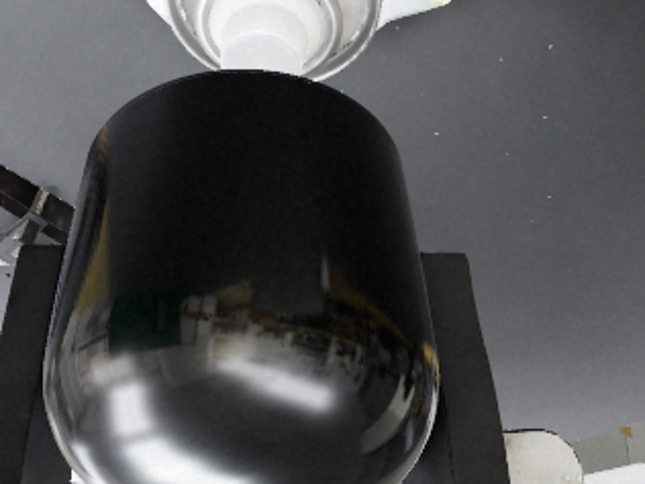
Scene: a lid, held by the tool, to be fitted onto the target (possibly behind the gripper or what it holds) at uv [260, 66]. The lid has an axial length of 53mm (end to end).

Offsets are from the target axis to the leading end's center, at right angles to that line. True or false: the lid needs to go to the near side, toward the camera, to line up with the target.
True
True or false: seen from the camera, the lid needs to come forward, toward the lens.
True
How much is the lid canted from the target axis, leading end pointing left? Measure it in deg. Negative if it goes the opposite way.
+6
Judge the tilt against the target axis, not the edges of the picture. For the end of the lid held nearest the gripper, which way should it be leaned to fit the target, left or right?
left
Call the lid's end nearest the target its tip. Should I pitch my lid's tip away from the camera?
No.
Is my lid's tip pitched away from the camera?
Yes.
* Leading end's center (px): (243, 196)
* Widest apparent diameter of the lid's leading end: 317 px
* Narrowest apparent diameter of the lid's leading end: 215 px
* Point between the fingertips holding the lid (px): (243, 268)
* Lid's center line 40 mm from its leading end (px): (240, 431)
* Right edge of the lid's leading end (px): (396, 208)
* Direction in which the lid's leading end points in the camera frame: [0.01, -0.74, 0.67]
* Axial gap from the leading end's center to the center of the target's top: 31.4 mm
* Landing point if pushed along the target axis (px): (262, 76)
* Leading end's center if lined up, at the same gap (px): (241, 186)
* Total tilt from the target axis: 6°
